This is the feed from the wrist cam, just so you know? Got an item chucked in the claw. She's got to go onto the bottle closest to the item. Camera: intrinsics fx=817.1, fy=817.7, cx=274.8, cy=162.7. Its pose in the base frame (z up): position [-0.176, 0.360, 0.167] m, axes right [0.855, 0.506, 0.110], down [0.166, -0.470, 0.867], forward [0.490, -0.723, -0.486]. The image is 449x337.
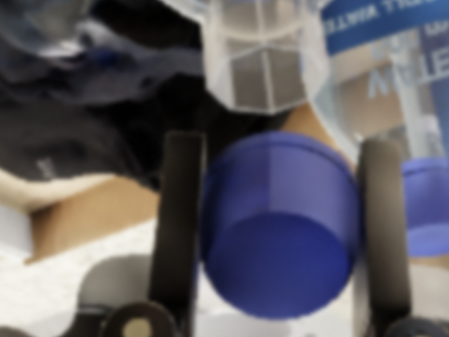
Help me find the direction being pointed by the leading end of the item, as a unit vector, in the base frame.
[0.33, -0.34, -0.88]
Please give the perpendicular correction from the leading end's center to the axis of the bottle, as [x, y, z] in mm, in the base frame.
[-0.8, 2.7, 0.0]
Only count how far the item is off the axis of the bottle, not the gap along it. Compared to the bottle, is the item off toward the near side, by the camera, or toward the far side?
Toward the far side, 3 mm.
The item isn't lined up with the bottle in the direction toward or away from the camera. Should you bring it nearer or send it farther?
Nearer
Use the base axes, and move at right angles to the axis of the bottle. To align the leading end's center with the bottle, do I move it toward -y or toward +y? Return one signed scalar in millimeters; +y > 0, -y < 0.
+3
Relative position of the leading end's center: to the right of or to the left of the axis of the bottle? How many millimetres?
Left, 1 mm
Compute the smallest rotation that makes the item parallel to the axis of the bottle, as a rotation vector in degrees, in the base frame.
[20, 20, 0]
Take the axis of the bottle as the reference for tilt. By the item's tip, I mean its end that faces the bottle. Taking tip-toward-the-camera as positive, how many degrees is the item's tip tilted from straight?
-28 degrees
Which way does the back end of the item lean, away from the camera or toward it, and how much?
Toward the camera, 28 degrees.
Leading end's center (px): [279, 197]
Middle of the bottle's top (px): [268, 81]
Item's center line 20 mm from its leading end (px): [278, 263]
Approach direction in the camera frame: [-0.11, -0.87, 0.49]
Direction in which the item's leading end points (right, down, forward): [0.01, -0.55, 0.83]
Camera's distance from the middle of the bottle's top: 17.4 cm
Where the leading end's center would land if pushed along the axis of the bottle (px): [265, 88]
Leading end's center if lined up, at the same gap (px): [282, 190]
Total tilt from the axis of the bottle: 28°
